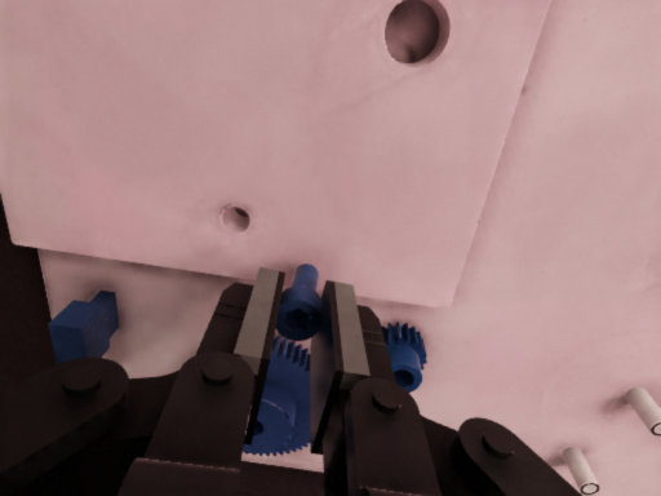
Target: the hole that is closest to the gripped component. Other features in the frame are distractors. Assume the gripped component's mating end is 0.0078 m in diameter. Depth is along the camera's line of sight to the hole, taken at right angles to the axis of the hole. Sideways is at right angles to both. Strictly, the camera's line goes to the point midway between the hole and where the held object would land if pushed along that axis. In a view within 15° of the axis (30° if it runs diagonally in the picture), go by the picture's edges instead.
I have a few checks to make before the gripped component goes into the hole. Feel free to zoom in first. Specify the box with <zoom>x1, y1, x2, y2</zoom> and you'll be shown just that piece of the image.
<zoom>120, 100, 410, 390</zoom>
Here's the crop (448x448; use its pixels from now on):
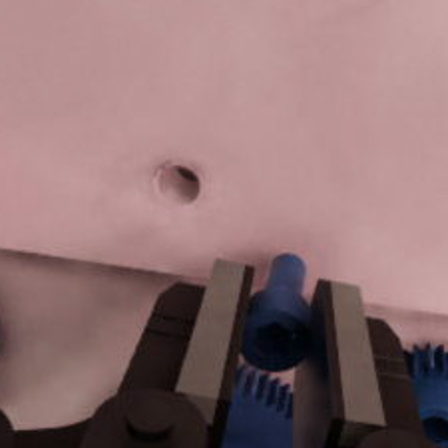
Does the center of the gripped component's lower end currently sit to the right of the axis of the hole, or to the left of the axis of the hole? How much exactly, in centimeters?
right, 2.66 cm
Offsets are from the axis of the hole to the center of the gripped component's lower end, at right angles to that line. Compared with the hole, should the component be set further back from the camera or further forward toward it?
Further forward
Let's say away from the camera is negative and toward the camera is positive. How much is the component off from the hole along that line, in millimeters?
-4.4 mm
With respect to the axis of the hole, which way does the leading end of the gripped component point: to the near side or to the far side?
far side
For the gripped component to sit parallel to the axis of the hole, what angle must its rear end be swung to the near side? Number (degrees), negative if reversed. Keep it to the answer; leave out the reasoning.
-5
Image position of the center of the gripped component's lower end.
(287, 270)
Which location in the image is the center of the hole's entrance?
(178, 185)
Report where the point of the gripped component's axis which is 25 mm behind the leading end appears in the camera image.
(274, 336)
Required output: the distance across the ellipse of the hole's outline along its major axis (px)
42 px
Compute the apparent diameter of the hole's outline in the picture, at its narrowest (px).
36 px
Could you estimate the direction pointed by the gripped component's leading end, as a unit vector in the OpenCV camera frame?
[0.04, -0.38, 0.92]
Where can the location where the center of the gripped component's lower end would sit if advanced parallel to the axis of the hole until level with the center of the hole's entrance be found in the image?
(291, 251)
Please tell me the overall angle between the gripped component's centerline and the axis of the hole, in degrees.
5 deg
